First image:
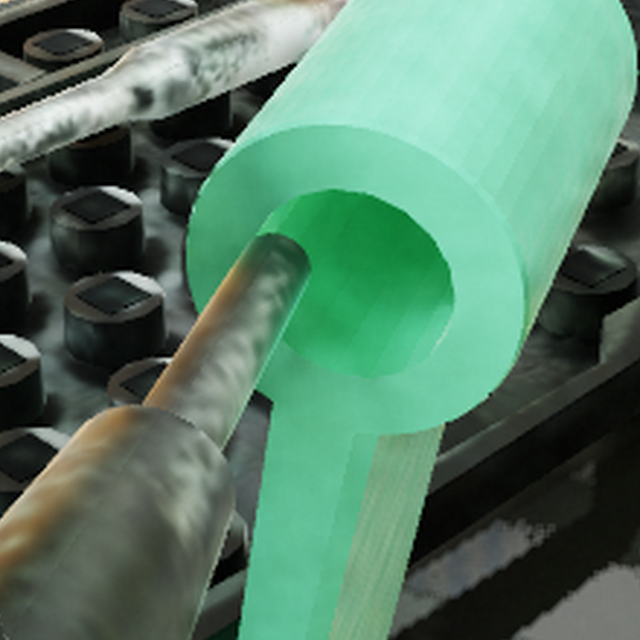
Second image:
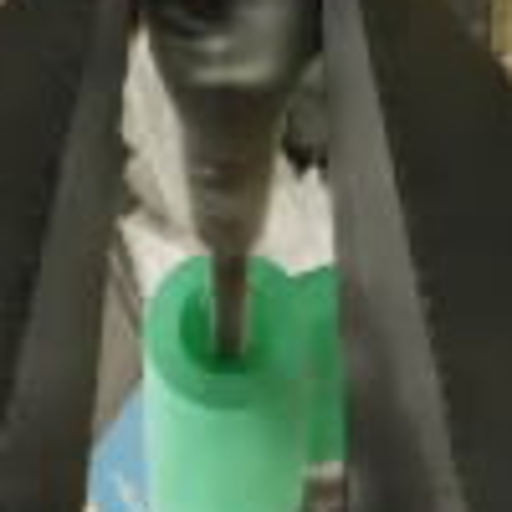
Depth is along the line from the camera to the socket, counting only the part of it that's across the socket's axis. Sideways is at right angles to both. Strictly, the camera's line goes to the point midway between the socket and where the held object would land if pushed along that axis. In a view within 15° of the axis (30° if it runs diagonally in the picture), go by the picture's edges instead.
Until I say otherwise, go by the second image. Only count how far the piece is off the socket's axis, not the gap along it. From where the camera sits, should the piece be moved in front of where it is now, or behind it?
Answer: behind

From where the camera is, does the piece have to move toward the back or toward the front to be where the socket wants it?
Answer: back

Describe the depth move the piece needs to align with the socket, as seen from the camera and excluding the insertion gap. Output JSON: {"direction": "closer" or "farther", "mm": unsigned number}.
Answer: {"direction": "farther", "mm": 4.5}

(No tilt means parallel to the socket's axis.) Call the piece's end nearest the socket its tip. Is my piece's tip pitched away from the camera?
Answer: No.

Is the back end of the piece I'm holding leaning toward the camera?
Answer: No.

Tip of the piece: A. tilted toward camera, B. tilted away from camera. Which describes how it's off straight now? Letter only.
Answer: A
